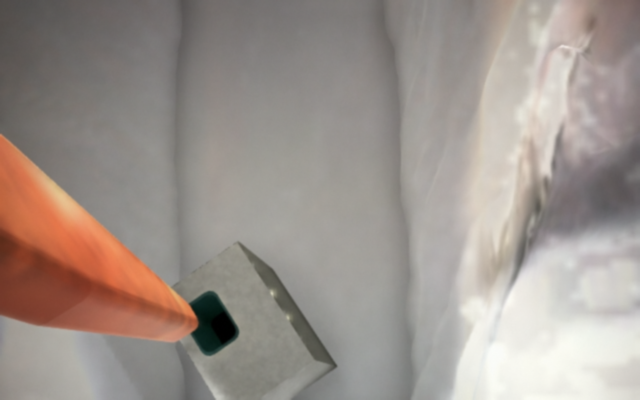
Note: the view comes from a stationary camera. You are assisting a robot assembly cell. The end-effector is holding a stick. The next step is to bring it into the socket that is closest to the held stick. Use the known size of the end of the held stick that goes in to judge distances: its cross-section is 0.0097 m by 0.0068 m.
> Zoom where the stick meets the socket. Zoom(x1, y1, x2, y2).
zoom(120, 200, 320, 400)
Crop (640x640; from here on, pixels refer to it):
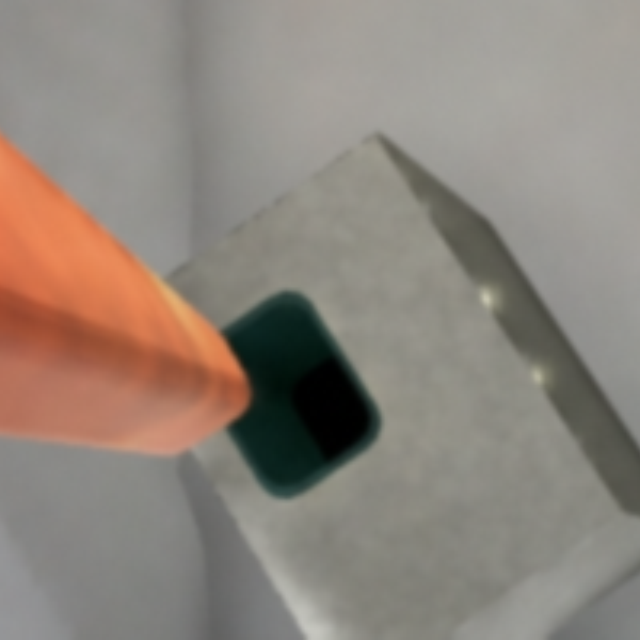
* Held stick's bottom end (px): [191, 392]
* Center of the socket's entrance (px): [286, 394]
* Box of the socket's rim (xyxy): [193, 291, 381, 498]
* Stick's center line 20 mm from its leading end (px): [122, 353]
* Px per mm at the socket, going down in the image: 14.0
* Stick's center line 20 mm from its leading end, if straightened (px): [82, 362]
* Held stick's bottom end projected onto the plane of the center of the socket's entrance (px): [319, 428]

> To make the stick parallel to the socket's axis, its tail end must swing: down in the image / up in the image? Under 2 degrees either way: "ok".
ok

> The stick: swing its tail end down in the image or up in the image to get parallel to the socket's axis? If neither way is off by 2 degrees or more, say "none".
none

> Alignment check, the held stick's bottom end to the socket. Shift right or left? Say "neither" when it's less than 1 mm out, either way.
Left

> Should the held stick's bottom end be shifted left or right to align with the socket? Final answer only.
Left

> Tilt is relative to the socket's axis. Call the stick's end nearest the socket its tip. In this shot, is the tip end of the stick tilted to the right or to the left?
It's tilted to the left.

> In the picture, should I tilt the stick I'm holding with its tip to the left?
No

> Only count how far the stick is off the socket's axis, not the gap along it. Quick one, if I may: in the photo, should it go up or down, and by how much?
Up, 2.5 mm

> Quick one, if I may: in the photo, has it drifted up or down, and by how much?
Down, 2.5 mm
